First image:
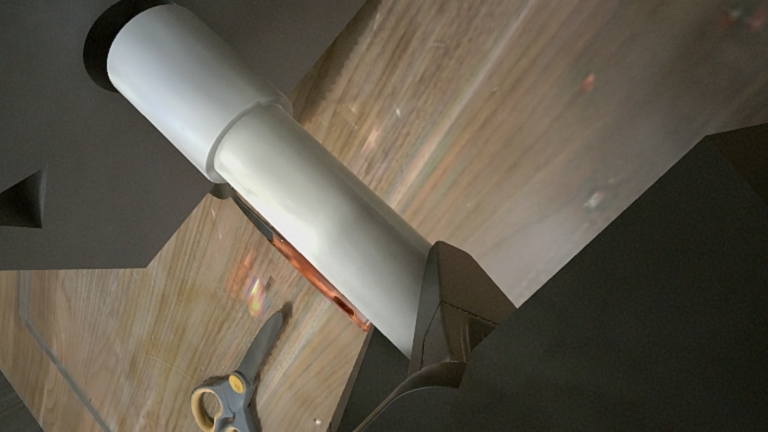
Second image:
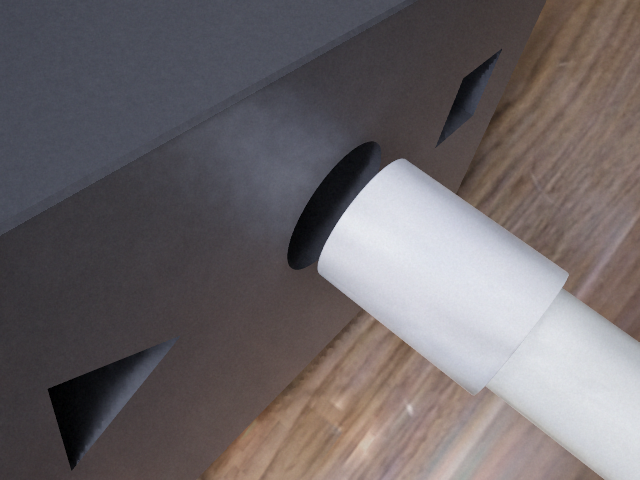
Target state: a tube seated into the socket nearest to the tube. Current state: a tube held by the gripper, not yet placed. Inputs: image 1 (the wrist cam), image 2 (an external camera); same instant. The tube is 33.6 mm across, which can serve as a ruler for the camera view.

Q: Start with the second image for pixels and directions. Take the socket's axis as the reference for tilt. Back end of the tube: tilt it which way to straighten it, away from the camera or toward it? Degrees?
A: Toward the camera, 2.5°
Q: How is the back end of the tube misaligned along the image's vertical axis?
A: Tilted down
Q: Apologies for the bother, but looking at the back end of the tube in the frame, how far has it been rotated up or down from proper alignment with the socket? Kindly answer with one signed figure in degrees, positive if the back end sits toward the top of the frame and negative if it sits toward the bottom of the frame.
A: -2.5°
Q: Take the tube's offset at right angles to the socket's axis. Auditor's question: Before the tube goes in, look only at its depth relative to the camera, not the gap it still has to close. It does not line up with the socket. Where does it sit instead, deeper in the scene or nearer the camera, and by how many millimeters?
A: Deeper in the scene, 2.0 mm
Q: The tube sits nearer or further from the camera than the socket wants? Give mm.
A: Further, 2.0 mm.
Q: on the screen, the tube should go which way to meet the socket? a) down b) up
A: a
